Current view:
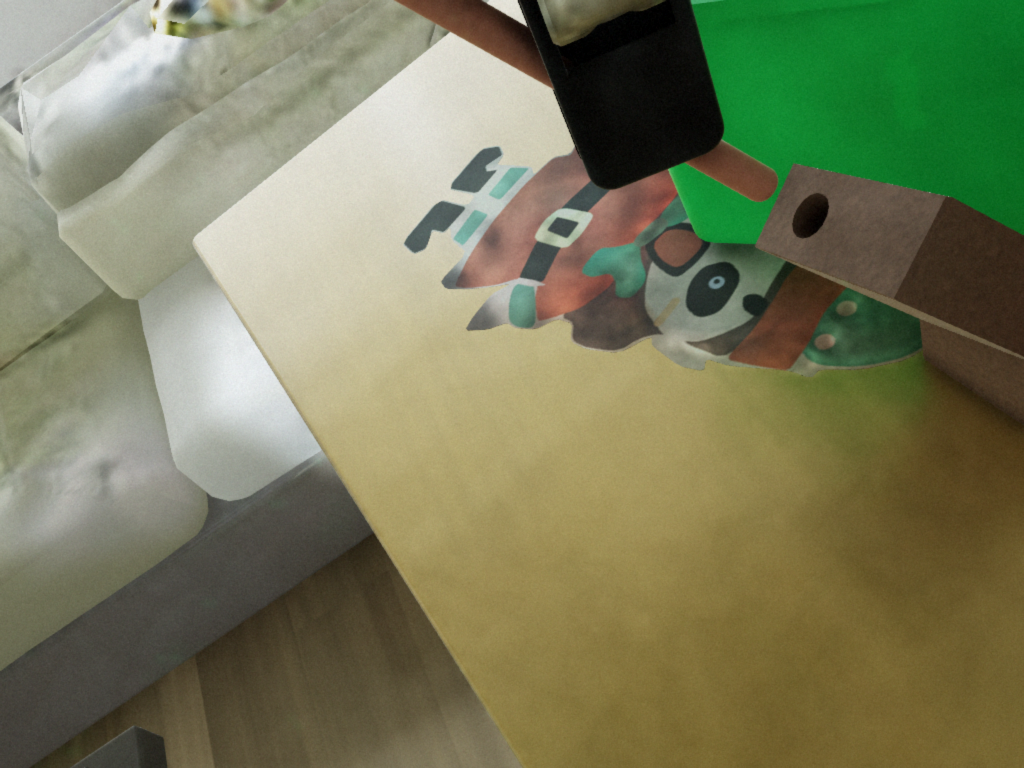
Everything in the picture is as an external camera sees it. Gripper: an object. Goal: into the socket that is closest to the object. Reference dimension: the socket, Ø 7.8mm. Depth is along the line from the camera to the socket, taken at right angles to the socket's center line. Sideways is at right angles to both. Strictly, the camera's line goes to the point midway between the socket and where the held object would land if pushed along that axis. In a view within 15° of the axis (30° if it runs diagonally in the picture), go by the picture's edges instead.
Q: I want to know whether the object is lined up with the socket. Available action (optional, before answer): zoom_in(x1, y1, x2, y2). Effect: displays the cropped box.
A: zoom_in(680, 110, 880, 310)
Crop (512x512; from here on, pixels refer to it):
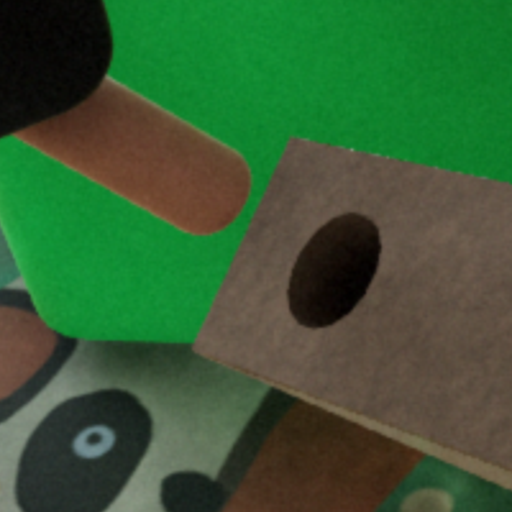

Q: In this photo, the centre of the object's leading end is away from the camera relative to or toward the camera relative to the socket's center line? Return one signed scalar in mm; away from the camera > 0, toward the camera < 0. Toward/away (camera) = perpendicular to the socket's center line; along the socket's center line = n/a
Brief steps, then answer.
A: Leading end at (232, 204), socket at (333, 270)
Gap along the axis ≈ 6.0 mm
Pushed straight in, it lands at (298, 235)
Its miss has a component of 47.3 px away from the camera
Scale that way ≈ 9.48 px/mm
Offset = 47.3 / 9.48 = 5.0 mm
Answer: 5.0

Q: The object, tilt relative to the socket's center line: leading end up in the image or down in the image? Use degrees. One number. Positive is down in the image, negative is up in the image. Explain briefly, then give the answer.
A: Leading end at (232, 204)
10 mm back along its center line: (113, 136)
If it were straight, that would be at (116, 148)
The difference has a component of 10.1 px up in the image
At about 16.39 px/mm, that's 10.1 / 16.39 = 0.6 mm
Its rear end leans asin(0.6 / 10) = 3° that way, so its leading end points down in the image
Answer: 3

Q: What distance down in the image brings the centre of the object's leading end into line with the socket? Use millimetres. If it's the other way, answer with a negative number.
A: 1.1

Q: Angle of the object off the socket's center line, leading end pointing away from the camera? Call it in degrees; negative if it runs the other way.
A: -7
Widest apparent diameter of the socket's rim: 126 px
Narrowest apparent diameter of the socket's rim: 76 px
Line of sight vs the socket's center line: 52°
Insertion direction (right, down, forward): [0.87, 0.26, 0.42]
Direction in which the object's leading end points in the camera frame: [0.87, 0.36, 0.34]
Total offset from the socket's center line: 5.1 mm
